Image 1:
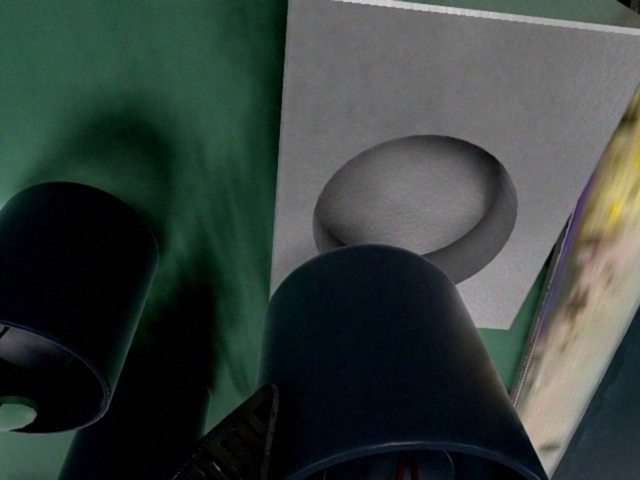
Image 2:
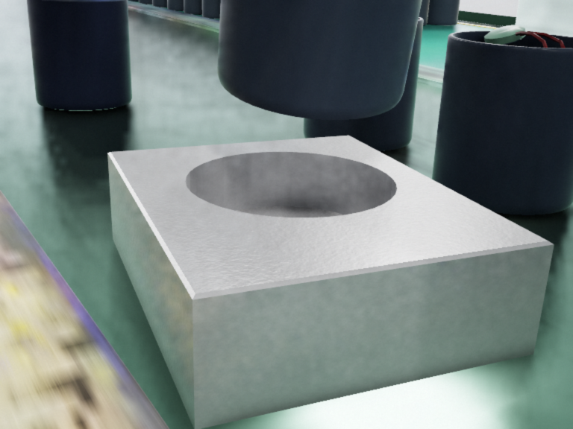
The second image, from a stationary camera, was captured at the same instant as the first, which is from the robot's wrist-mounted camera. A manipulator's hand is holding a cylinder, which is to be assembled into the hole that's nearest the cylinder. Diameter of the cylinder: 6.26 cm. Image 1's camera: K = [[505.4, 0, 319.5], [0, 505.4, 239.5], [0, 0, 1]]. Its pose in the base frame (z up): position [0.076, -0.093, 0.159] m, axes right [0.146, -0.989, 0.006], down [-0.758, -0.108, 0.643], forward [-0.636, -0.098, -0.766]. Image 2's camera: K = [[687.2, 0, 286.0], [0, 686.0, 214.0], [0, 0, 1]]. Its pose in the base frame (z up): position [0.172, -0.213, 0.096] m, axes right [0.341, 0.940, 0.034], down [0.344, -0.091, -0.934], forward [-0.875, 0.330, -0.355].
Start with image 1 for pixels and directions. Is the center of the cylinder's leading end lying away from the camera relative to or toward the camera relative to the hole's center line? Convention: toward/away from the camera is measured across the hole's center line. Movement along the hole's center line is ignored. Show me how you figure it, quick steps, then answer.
Image 1: leading end at [363, 327], hole at [413, 225]
Image 2: leading end at [309, 84], hole at [291, 180]
Let g be the gap along the axis, d the offset away from image 1's camera, and s the offset to the right in image 1
s ≈ -20.9 mm
In image 1 it looks 27.5 mm out along the axis: 0.64 g + 0.77 d + 0.07 s = 27.5
In image 2 it looks 32.5 mm out along the axis: 0.95 g + 0.23 d - 0.2 s = 32.5
Solving: g = 25.9 mm, d = 16.1 mm
Answer: away

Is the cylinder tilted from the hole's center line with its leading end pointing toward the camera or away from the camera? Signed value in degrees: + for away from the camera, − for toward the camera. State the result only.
+11

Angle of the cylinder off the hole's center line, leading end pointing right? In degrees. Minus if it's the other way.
-4

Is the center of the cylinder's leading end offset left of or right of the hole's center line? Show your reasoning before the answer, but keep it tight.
Leading end at [363, 327], hole at [413, 225]
Gap along the axis ≈ 25.6 mm
Pushed straight in, it lands at [357, 271]
Its miss has a component of 62.0 px left
Scale that way ≈ 2.96 px/mm
Offset = 62.0 / 2.96 = 20.9 mm
Answer: left
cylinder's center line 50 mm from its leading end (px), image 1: [386, 467]
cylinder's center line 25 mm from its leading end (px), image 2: [318, 10]
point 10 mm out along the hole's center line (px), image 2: [292, 149]
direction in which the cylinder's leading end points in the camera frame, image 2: [-0.10, 0.85, 0.52]
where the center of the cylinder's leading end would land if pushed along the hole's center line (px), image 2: [306, 157]

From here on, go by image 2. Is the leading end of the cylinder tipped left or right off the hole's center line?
left
